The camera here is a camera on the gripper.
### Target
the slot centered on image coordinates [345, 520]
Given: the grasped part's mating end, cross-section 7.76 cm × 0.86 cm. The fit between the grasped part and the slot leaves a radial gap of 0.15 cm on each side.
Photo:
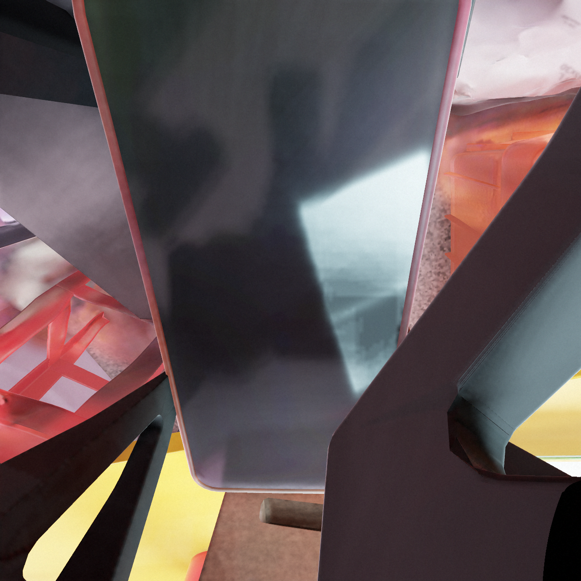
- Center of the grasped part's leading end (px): (284,485)
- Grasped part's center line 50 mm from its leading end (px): (282,398)
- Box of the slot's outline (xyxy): [260, 498, 436, 545]
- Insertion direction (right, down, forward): [0.01, 0.90, 0.44]
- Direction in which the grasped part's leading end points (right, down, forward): [0.01, 0.90, 0.43]
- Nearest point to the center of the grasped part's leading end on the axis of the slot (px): (349,486)
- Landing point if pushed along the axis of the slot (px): (285,519)
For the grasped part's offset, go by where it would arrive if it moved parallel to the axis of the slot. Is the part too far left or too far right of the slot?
left
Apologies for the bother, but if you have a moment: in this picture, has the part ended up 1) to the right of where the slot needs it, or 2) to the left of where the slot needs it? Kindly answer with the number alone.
2
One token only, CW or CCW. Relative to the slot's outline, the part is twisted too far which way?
CCW
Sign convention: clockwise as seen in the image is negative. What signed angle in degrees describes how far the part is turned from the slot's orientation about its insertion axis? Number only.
6
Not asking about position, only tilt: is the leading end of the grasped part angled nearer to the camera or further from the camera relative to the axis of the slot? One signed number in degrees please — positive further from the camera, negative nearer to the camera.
-1
